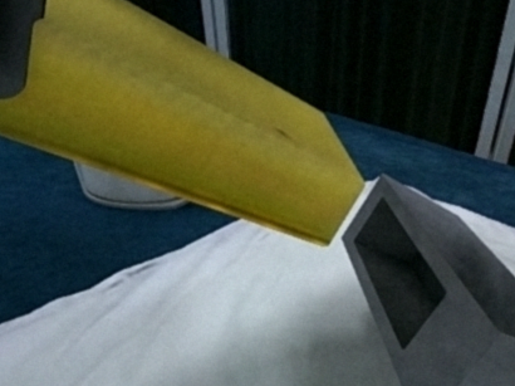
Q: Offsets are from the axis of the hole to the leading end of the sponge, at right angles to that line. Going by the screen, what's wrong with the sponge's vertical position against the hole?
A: It's high

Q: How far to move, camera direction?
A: 11.0 mm toward the camera.

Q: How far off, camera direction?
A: 11.0 mm too far from the camera.

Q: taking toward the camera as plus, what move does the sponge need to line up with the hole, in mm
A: +11.0 mm

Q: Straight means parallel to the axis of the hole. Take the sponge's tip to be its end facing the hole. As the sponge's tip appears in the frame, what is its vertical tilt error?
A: Tip tilted up

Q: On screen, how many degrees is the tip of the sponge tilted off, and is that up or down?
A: 2°, up
